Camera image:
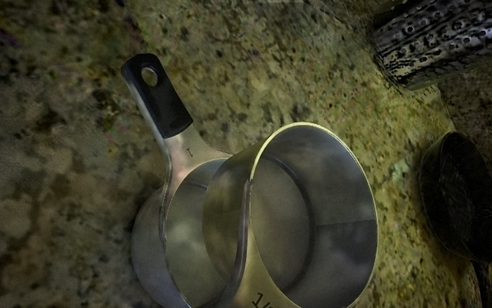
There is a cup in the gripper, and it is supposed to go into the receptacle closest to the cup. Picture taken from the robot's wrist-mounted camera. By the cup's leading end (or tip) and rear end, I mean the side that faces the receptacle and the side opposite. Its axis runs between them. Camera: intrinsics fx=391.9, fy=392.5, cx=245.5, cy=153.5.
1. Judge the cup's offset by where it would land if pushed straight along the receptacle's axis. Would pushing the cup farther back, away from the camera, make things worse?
No
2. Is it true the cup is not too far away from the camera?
Yes
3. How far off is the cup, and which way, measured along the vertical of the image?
4.1 mm toward the top
